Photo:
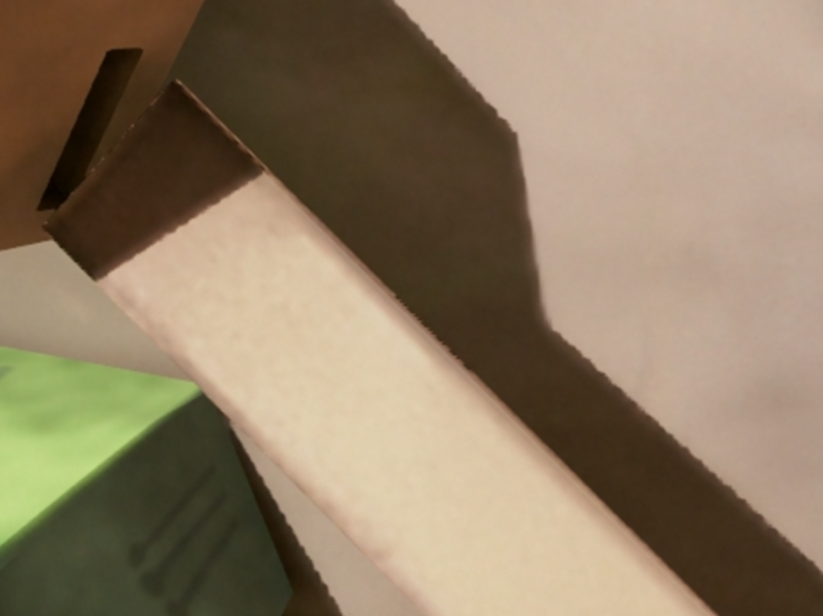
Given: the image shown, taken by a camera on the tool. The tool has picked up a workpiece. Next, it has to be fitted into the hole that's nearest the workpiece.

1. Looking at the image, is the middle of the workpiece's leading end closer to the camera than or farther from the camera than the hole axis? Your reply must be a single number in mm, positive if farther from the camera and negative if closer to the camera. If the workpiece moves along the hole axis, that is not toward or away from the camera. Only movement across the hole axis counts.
-0.2
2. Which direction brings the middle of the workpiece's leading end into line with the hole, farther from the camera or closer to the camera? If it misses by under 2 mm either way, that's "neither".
neither
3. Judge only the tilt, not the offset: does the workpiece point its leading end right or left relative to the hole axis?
left
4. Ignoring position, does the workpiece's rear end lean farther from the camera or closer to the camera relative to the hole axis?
closer
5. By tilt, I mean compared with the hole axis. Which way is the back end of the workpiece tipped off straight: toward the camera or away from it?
The back end is tipped toward the camera.
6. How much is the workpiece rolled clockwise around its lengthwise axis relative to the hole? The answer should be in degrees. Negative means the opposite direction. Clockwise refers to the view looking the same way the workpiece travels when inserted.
29
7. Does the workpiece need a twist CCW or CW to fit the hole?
It needs a 29° twist CCW.
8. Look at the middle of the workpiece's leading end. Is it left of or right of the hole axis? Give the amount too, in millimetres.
right, 0.3 mm
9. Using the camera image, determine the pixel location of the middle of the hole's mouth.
(87, 133)
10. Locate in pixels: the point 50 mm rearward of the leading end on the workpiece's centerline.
(495, 540)
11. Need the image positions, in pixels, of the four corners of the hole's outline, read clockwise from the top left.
(107, 48), (144, 47), (70, 205), (35, 212)
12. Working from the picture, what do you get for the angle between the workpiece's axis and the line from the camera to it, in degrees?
58 deg
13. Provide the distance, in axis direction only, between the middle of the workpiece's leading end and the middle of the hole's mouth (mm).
3.1 mm
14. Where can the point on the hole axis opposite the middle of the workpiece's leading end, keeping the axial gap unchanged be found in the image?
(109, 158)
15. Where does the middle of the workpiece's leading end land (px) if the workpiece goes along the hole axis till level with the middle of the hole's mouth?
(89, 130)
